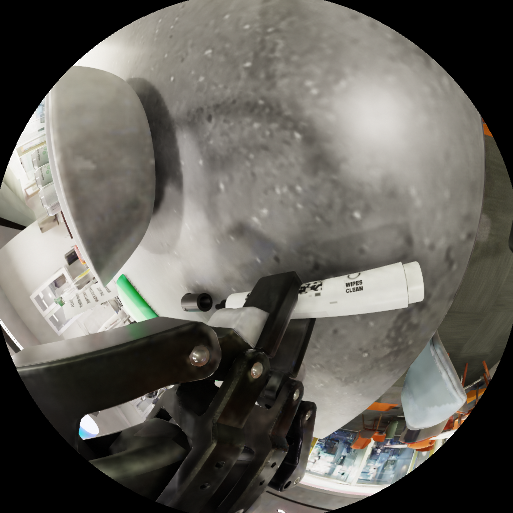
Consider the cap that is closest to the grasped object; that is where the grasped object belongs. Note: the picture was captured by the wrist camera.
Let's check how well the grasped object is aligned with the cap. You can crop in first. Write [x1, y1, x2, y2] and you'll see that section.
[160, 260, 270, 370]
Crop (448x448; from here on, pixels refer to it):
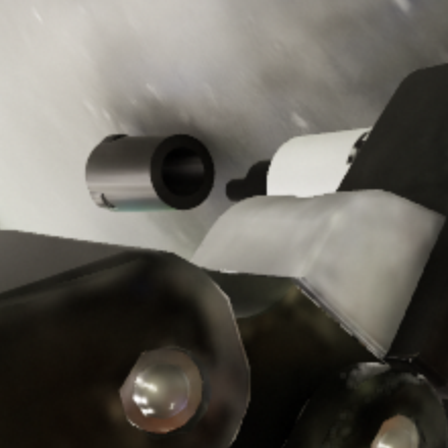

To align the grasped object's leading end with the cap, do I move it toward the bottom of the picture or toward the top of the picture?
Up

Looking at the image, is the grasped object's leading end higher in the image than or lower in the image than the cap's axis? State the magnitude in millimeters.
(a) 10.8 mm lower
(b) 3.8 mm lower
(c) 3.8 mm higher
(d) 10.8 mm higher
b

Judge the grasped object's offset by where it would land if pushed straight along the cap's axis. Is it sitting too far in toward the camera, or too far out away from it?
Too far in toward the camera
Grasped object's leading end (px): (228, 190)
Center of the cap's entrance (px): (183, 172)
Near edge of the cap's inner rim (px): (160, 172)
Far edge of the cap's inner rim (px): (204, 171)
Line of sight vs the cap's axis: 30.8°
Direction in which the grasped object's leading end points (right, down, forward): [-0.73, 0.22, 0.64]
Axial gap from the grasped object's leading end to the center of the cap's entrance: 29.9 mm
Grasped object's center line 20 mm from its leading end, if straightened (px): (303, 188)
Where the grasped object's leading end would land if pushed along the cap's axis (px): (146, 191)
